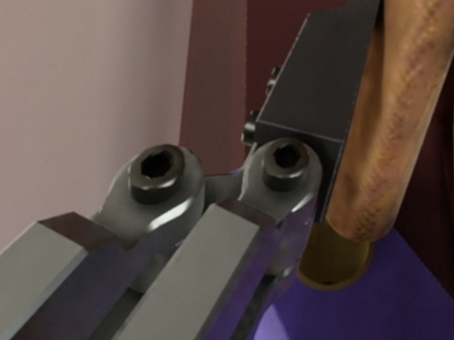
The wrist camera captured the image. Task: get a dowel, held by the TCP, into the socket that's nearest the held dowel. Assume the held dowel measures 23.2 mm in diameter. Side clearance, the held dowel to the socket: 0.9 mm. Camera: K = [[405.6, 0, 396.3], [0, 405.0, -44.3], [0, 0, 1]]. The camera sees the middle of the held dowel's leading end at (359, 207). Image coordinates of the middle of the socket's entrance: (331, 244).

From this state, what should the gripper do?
Swing the dowel's rear end 8.3° left, pivoting on its leading end. Move the dowel 8.0 mm left and 1.4 mm farther from the camera. Then push it straight in.
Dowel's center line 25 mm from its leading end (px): (378, 145)
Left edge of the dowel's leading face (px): (323, 201)
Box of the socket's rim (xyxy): [292, 210, 368, 284]
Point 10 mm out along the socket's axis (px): (333, 221)
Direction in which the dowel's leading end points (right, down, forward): [-0.26, 0.92, 0.30]
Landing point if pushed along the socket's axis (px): (355, 249)
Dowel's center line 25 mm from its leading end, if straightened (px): (366, 142)
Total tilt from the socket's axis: 8.5°
